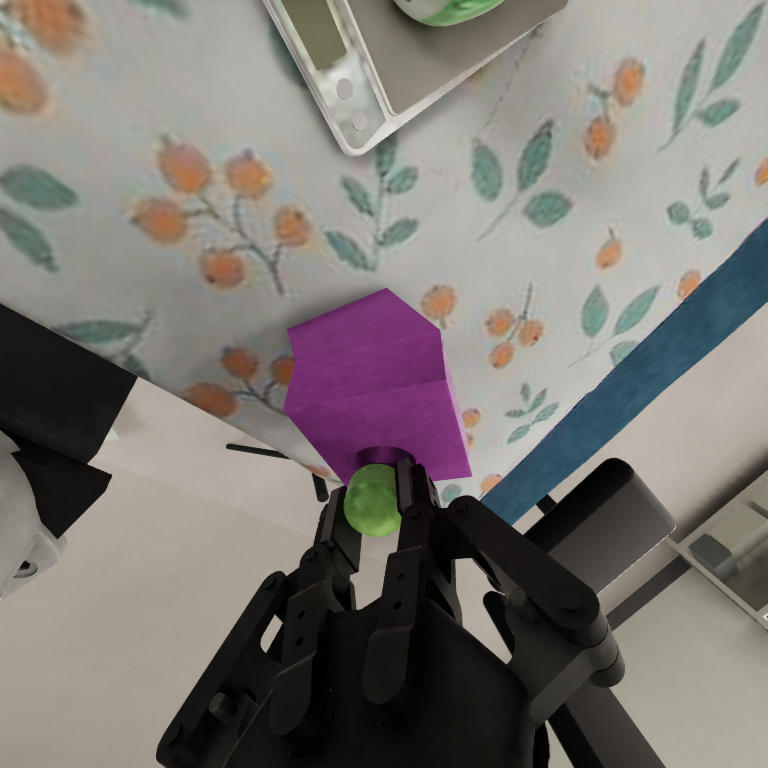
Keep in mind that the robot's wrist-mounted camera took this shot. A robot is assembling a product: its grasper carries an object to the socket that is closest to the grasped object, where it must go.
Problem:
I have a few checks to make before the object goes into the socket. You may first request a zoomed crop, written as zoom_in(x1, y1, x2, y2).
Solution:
zoom_in(300, 430, 430, 560)
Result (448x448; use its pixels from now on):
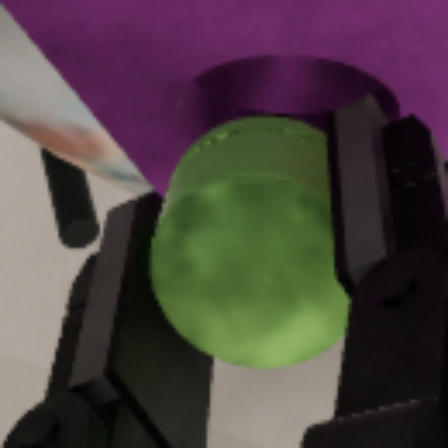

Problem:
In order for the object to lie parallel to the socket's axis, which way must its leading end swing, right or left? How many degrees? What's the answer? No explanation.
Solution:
4° left

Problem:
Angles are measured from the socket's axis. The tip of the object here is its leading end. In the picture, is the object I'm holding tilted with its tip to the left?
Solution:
No

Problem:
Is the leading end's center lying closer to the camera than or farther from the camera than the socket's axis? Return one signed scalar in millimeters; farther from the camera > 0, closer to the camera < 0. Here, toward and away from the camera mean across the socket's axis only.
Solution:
4.3

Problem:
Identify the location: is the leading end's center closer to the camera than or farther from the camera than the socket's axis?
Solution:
farther

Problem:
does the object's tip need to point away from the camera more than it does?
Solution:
no

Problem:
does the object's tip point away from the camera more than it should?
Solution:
yes

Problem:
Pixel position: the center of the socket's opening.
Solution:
[287, 115]

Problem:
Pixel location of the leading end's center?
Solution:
[269, 210]

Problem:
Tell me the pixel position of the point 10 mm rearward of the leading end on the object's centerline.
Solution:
[262, 247]

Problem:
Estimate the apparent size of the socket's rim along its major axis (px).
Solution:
225

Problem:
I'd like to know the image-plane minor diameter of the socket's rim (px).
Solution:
114

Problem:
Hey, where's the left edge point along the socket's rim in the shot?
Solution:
[175, 112]

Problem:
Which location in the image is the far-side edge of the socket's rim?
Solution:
[285, 169]

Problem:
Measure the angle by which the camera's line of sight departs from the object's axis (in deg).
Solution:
30

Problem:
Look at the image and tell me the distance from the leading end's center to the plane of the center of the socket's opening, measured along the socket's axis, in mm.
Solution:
13.3

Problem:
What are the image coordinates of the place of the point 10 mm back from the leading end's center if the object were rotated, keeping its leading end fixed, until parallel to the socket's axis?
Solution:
[267, 277]

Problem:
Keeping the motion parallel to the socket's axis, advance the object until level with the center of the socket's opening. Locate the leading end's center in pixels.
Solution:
[272, 129]
